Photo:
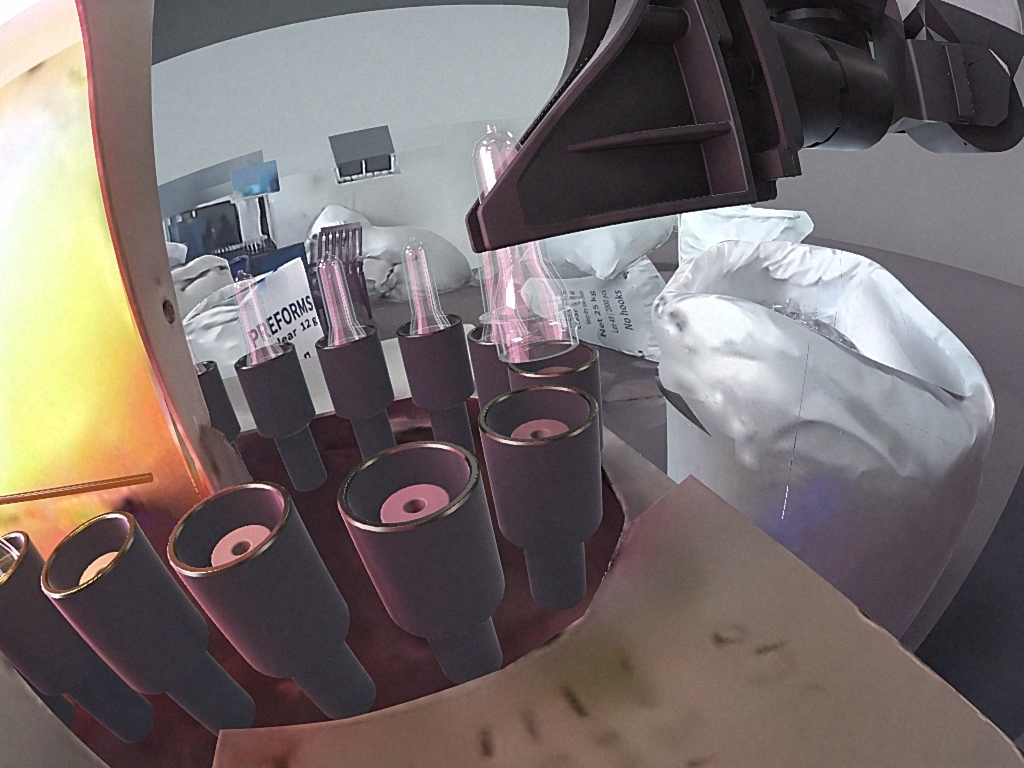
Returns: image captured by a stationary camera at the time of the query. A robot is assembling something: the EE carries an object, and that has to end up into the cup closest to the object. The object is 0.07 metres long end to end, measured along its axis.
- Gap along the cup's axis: 19.5 mm
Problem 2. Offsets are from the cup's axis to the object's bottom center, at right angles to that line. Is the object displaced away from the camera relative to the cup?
Yes
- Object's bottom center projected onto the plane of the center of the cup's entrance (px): (545, 405)
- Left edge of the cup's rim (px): (485, 416)
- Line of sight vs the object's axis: 76 degrees
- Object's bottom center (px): (538, 349)
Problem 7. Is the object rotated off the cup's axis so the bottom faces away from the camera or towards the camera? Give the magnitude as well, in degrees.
7 degrees towards
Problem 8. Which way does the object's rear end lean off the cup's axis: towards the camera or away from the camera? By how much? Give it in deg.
7 degrees away
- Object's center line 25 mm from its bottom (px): (522, 269)
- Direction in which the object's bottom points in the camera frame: [0.20, 0.93, 0.30]
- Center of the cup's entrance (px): (537, 409)
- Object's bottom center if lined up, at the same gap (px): (530, 353)
